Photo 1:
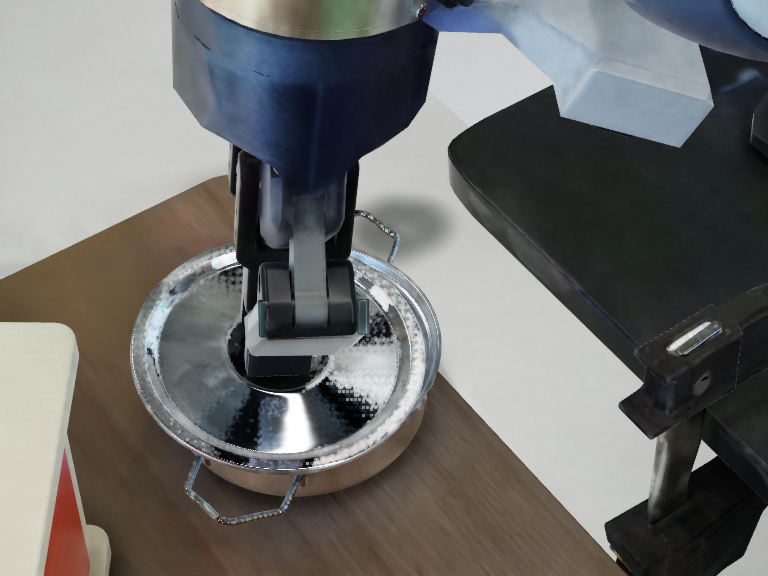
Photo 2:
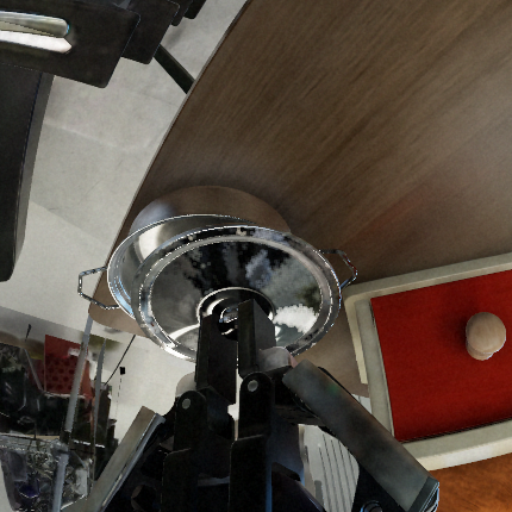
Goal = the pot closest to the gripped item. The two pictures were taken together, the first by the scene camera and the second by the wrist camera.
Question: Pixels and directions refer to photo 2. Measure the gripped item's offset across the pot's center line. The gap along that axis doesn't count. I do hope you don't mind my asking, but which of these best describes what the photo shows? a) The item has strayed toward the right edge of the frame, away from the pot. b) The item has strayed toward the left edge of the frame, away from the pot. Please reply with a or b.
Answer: a
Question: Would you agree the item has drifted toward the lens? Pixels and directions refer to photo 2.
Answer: Yes
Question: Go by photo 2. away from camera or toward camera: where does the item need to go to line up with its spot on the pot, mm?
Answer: away from camera, 1.3 mm
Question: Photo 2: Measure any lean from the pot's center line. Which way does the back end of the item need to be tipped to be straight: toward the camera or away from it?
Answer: The back end needs to be tipped away from the camera.
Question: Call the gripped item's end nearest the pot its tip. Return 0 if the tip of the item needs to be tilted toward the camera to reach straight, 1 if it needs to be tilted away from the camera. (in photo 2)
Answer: 0
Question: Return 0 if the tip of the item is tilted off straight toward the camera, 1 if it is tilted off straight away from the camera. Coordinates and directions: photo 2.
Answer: 1
